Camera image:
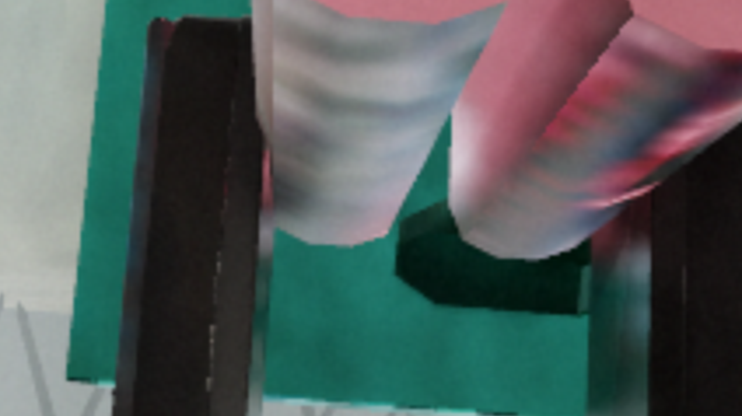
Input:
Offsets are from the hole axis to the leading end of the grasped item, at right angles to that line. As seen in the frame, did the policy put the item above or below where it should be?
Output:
Above
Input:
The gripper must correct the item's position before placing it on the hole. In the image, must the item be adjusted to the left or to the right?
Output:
To the right
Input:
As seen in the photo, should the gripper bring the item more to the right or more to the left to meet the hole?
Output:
It should bring it more to the right.
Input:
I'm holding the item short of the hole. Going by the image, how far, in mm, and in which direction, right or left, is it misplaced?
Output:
10.3 mm, left
